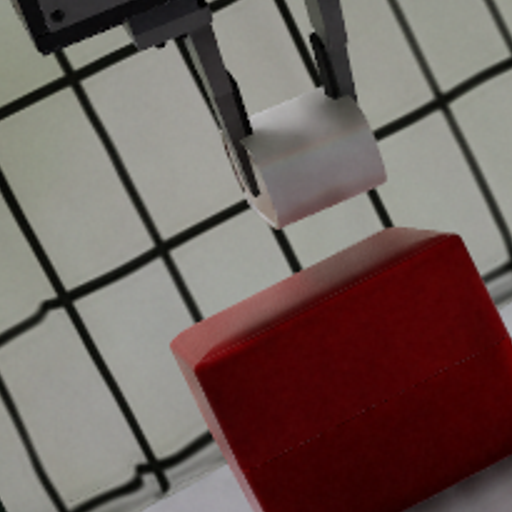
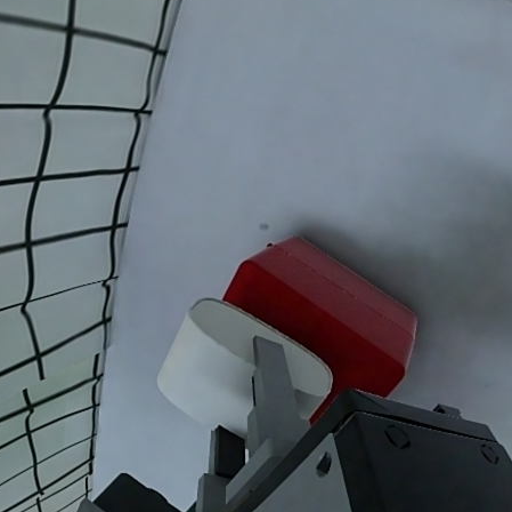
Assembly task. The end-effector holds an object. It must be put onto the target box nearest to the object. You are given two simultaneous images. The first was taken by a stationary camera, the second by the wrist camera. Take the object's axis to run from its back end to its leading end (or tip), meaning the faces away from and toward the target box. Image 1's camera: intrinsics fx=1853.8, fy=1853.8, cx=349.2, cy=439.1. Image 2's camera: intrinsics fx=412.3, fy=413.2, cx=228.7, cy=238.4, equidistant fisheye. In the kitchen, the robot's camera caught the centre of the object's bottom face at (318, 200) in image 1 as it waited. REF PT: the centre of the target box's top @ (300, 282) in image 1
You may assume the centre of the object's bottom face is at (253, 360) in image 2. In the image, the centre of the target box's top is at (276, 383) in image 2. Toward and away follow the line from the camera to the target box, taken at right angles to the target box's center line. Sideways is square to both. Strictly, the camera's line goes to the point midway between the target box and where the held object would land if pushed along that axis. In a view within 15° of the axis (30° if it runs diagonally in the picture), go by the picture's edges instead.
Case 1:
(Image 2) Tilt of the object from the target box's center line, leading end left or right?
left

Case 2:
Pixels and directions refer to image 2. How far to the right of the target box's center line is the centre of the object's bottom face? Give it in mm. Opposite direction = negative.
-17.2

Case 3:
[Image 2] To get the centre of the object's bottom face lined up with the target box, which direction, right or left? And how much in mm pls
right, 17.2 mm

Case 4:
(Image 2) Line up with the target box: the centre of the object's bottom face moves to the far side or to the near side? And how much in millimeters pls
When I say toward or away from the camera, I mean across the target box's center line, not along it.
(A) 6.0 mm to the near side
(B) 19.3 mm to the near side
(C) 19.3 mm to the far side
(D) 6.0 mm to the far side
C

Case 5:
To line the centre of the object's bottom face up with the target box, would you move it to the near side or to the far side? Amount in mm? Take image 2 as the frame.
far side, 19.3 mm

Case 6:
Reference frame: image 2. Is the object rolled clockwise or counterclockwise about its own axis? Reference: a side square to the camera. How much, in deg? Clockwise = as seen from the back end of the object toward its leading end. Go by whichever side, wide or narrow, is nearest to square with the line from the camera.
clockwise, 2°
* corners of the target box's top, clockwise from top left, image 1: (184, 326), (380, 227), (431, 233), (208, 346)
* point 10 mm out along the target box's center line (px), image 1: (288, 258)
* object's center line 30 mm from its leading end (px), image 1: (289, 124)
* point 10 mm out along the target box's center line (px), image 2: (269, 392)
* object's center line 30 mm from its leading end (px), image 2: (234, 393)
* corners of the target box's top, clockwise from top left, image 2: (246, 280), (385, 377), (301, 468), (189, 383)
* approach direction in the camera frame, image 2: [0.48, -0.19, 0.85]
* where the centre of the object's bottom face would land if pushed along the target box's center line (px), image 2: (272, 342)
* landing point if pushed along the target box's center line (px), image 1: (344, 255)
